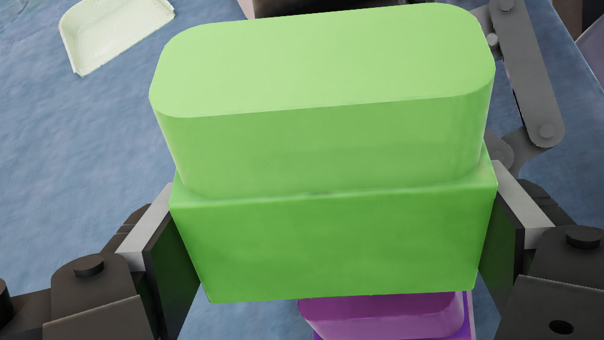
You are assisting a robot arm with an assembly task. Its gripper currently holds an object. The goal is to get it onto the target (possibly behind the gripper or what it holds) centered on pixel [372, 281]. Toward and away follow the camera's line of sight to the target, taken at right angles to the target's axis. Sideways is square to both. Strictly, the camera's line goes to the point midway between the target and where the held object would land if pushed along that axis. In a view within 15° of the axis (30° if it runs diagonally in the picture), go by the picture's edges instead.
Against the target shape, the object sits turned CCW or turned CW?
CCW

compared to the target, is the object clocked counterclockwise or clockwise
counterclockwise

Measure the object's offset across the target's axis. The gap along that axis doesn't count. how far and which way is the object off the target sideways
3.3 mm right

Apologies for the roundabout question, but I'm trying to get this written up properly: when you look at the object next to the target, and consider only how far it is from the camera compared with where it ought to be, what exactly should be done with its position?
Move it farther from the camera

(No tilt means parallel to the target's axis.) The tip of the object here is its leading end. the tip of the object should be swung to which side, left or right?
right
